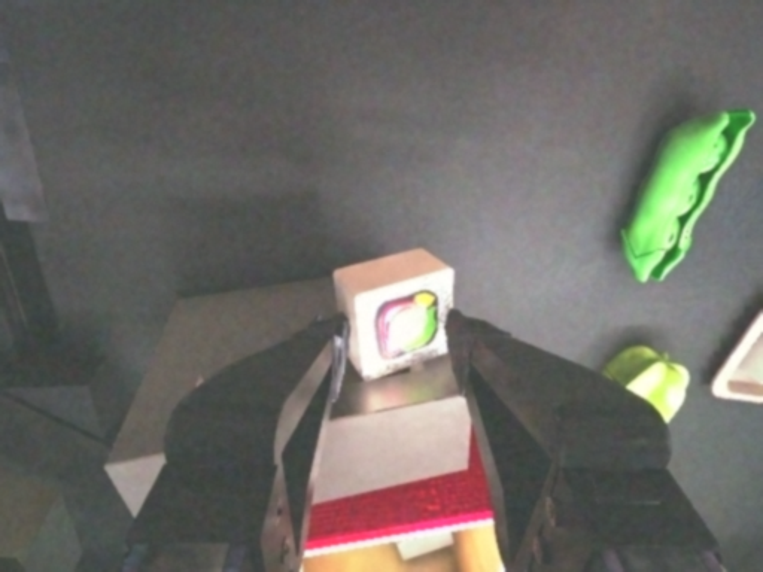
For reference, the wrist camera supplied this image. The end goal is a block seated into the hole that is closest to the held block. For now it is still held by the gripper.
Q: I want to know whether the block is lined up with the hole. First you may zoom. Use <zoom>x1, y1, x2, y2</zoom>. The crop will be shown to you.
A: <zoom>240, 230, 530, 520</zoom>
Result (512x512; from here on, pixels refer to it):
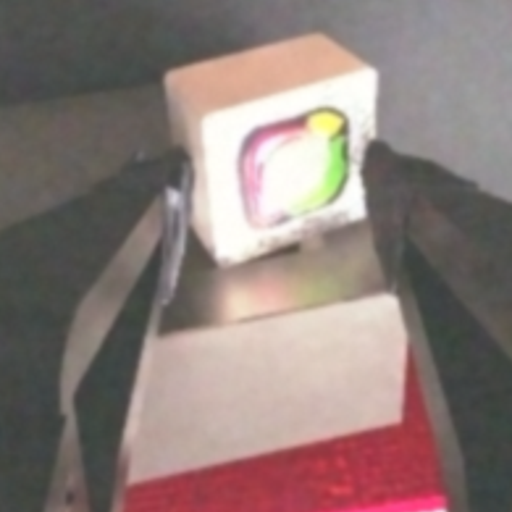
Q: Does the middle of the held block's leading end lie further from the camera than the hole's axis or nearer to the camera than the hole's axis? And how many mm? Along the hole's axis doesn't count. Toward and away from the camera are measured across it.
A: 1.3 mm further
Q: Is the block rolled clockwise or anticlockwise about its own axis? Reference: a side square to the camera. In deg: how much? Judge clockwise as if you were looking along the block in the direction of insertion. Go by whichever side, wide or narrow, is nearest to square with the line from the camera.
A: 26° anticlockwise
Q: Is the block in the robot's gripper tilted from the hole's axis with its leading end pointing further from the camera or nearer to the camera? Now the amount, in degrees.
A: 1° nearer
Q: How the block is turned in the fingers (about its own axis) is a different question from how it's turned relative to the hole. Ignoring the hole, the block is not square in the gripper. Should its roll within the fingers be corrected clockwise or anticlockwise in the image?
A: Clockwise
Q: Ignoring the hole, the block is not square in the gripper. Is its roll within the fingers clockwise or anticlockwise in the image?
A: Anticlockwise
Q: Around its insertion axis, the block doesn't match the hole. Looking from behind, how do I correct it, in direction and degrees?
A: Clockwise by 14°
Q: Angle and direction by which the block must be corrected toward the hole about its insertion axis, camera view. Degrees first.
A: 14° clockwise
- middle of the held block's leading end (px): (275, 215)
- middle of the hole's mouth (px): (226, 229)
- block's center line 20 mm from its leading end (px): (273, 139)
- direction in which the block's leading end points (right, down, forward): [0.05, 0.87, 0.49]
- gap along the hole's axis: 1.8 mm
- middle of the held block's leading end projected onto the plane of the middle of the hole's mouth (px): (276, 221)
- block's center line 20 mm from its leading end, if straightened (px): (272, 139)
